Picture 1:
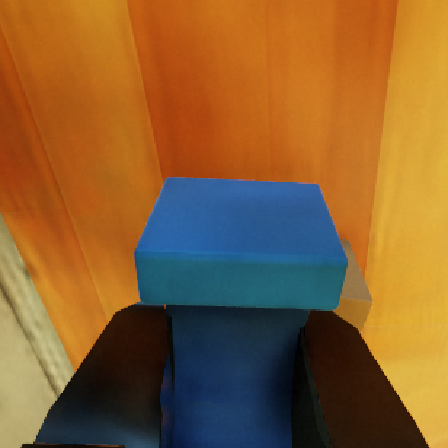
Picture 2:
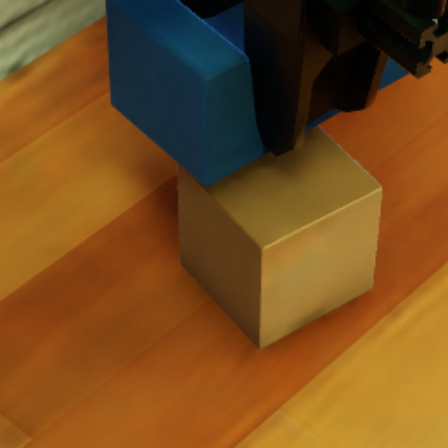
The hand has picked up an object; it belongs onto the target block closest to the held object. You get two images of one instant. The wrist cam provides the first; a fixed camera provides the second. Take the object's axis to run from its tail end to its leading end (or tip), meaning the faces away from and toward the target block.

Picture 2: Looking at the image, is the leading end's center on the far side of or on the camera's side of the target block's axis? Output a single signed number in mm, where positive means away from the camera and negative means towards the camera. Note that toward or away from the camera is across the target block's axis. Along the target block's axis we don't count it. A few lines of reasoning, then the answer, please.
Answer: Picture 2: leading end at [273, 84], target block at [279, 172]
Picture 1: leading end at [237, 301], target block at [303, 339]
Let g be the gap along the axis, d the offset away from picture 2's camera, and s the offset to the right in picture 2
s ≈ -1.8 mm
In picture 2 it looks 17.7 mm out along the axis: 0.71 g + 0.7 d = 17.7
In picture 1 it looks -10.7 mm out along the axis: 0.7 g - 0.59 d - 0.4 s = -10.7
Solving: g = 2.7 mm, d = 22.6 mm
=> 22.6
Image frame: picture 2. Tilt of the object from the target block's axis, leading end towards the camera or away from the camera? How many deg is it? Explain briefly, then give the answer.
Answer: If it were straight, the object would be seen about 48° from end-on
It's seen about 49° from end-on
Its tail end leans 49 - 48 = 1° away from the camera, so its leading end points towards the camera
=> towards, 1°
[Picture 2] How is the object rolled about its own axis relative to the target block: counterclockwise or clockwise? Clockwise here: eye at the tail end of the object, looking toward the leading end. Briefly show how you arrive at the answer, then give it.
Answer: Across its leading end, its midline runs from [156, 147] to [380, 27]
Matched to the target block, that would run from [147, 139] to [389, 34]
So it's rolled about 5° counterclockwise
=> counterclockwise
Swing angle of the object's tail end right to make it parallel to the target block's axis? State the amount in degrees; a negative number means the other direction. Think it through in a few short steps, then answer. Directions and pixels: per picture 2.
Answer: Leading end at [273, 84]
10 mm back along its center line: [275, 46]
If it were straight, that would be at [274, 46]
The difference has a component of 0.9 px right
At about 5.08 px/mm, that's 0.9 / 5.08 = 0.2 mm
Its tail end leans asin(0.2 / 10) = 1° that way, so its leading end points left
=> -1
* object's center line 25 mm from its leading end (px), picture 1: [235, 385]
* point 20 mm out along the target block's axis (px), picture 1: [313, 402]
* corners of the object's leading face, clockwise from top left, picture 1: [165, 174], [319, 181], [287, 389], [179, 385]
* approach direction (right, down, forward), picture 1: [0.00, -0.58, 0.82]
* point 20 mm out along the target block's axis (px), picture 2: [282, 95]
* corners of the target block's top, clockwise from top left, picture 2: [173, 159], [296, 101], [386, 186], [261, 250]
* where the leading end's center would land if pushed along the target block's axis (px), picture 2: [273, 95]
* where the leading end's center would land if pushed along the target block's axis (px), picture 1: [238, 294]
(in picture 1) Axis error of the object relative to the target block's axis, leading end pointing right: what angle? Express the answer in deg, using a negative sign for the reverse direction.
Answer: -1
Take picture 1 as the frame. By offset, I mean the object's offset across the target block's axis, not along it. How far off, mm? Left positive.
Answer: 15.7 mm
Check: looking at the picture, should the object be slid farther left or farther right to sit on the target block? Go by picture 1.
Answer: Farther right
